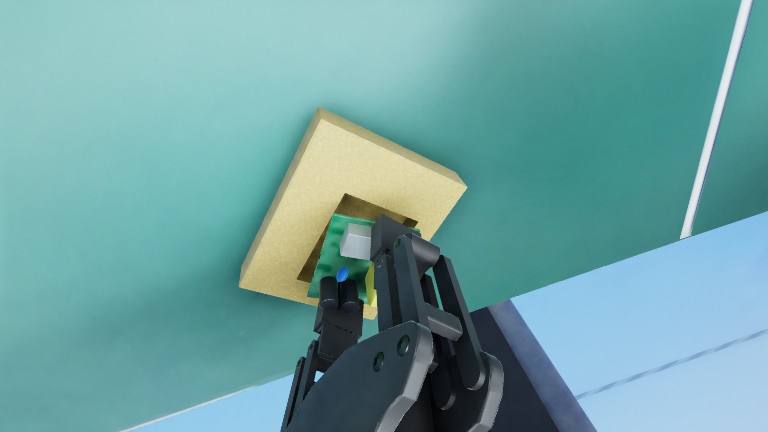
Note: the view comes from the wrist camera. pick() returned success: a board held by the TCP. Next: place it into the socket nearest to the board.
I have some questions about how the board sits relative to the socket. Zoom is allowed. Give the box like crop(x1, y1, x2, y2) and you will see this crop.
crop(210, 100, 460, 350)
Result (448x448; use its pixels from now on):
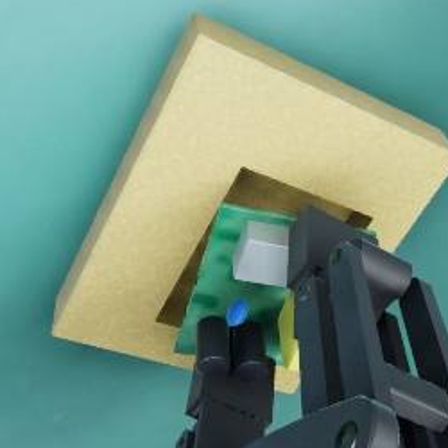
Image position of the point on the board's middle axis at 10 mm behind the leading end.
(273, 324)
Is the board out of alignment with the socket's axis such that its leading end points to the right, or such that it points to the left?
right
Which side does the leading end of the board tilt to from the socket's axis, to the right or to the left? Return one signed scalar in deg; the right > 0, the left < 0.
6
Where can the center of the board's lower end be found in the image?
(269, 293)
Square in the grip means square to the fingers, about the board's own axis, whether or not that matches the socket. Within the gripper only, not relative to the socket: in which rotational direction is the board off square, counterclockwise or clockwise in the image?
Counterclockwise
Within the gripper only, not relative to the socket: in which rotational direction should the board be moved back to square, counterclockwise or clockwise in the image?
Clockwise
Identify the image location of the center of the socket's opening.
(263, 270)
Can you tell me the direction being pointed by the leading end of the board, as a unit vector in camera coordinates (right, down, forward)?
[-0.12, -0.62, 0.78]
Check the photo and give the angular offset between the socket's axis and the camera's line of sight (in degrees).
39
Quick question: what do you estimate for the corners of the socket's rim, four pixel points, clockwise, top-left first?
(241, 166), (373, 217), (280, 355), (154, 321)
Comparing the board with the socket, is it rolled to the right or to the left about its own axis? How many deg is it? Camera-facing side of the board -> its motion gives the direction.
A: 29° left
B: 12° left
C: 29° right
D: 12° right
B
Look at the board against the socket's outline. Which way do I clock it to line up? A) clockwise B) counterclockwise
A
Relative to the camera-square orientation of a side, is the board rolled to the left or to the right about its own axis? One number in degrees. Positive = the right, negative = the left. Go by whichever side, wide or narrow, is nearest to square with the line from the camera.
21
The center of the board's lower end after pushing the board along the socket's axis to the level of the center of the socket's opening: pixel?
(263, 268)
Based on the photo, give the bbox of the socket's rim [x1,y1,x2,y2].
[154, 166, 373, 355]
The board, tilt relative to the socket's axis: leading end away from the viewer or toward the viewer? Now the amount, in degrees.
5° toward
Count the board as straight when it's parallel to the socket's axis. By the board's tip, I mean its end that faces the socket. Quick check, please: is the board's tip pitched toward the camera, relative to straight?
Yes
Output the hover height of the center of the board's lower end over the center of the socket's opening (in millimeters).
9.4
